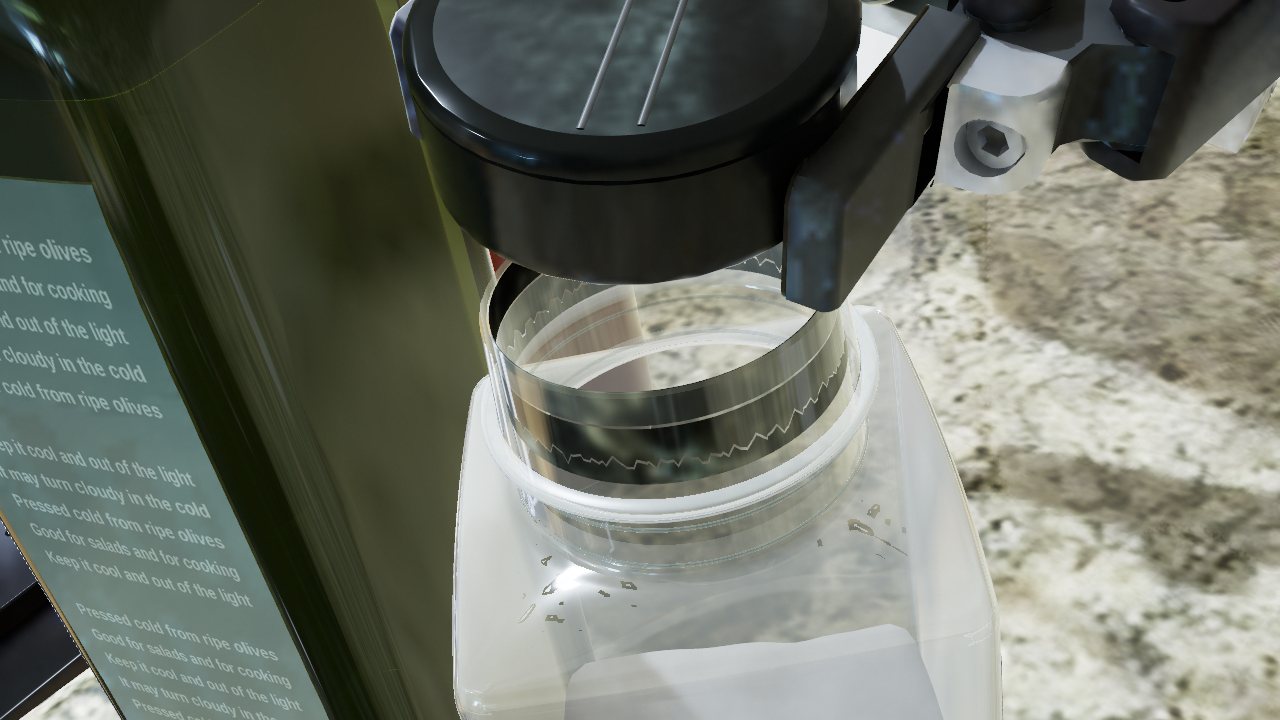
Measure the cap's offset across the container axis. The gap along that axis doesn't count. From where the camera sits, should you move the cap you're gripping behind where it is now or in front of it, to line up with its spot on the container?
In front

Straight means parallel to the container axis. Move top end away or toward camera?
away

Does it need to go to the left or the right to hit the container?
left

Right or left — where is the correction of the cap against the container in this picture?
Left

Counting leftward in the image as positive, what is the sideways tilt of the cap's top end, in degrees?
-3°
